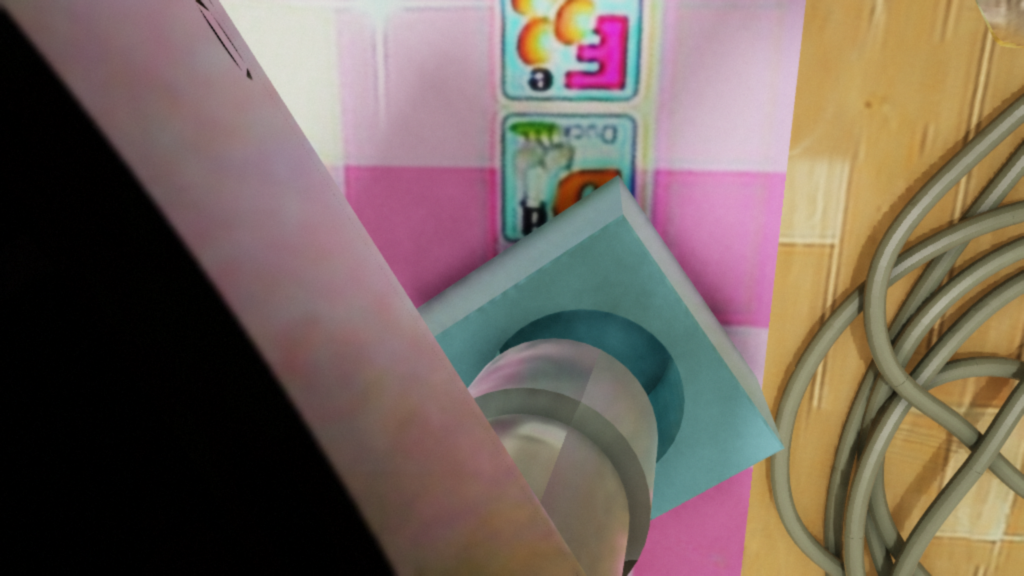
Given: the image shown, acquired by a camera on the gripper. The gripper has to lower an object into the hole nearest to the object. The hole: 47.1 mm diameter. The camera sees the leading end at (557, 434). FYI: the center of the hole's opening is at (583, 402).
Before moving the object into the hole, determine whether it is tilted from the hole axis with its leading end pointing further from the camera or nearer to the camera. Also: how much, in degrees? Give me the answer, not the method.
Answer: 8° further
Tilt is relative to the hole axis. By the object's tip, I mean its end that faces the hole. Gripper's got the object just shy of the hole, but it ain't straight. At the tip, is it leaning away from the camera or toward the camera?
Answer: Away
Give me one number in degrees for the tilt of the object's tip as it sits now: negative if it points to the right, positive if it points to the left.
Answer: -6°
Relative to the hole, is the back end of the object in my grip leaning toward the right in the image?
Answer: No
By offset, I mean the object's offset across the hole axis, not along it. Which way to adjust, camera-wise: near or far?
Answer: Near.
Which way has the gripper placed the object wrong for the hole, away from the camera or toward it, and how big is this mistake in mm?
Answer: Away from the camera, 1 mm.
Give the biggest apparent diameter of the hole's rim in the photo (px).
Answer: 201
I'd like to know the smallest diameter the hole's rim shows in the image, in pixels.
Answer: 179
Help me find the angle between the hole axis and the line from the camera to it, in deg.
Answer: 27
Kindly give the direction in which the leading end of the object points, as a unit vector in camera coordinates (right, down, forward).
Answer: [0.19, -0.19, 0.96]
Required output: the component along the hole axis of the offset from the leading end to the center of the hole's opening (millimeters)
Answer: 14
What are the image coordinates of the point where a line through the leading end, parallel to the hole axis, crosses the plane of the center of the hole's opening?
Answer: (559, 406)
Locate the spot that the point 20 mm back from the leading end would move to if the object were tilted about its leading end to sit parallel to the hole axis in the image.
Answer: (553, 483)
